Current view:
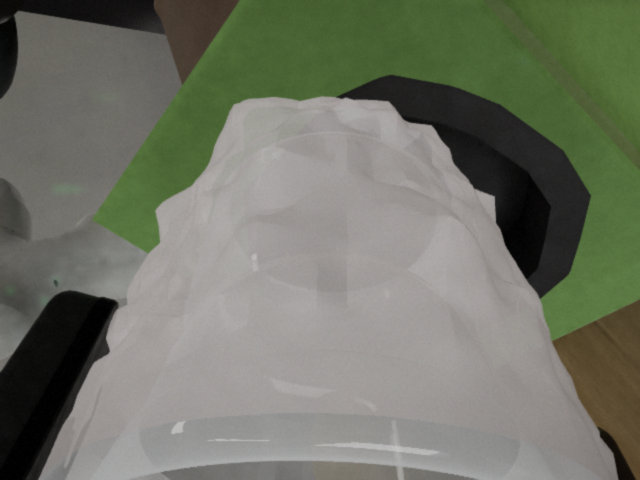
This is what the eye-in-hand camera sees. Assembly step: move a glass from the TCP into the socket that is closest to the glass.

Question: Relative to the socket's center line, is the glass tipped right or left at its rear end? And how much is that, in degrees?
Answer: Right, 5 deg
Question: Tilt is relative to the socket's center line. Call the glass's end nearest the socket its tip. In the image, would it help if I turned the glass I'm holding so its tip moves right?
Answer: Yes
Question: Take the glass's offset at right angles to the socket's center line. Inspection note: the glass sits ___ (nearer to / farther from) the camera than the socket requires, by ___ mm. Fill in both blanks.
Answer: Nearer to, 13.2 mm
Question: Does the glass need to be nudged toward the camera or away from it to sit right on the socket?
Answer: Away from it
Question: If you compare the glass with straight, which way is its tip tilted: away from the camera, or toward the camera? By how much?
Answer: Toward the camera, 2 degrees
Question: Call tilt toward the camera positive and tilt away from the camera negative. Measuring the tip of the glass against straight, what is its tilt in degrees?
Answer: +2°
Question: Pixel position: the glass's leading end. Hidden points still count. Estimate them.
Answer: (318, 222)
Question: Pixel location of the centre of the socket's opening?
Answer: (396, 248)
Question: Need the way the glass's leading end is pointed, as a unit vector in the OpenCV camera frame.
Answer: [0.03, -0.68, 0.73]
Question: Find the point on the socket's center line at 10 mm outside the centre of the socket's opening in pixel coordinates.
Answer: (396, 281)
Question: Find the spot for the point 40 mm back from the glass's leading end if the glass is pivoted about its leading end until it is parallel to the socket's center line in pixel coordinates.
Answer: (281, 420)
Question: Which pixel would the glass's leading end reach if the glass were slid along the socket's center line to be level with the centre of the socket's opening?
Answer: (324, 193)
